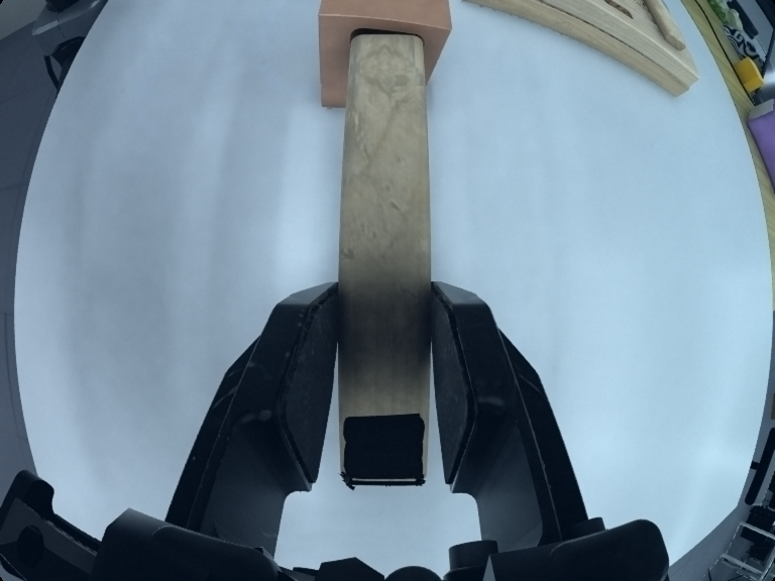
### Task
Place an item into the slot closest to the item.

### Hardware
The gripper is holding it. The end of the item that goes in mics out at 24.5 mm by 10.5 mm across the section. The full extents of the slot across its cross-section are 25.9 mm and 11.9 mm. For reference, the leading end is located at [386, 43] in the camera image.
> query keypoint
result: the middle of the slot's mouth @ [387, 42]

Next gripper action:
Twist the item 8 deg clockwise, as seen from its tail end. Then push it straight in.
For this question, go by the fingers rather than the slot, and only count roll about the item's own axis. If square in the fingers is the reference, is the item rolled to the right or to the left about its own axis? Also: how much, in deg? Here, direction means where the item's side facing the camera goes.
2 deg right
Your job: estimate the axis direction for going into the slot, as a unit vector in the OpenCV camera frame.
[0.03, -1.00, 0.05]
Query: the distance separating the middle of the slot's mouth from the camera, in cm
12.7 cm
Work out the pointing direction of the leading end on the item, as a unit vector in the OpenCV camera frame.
[0.01, -1.00, 0.05]
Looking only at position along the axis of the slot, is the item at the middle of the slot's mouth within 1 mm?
yes
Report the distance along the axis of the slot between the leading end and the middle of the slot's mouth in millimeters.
1 mm
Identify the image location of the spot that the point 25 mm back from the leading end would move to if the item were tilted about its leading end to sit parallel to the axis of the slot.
[384, 96]
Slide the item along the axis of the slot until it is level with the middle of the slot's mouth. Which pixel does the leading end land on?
[387, 41]
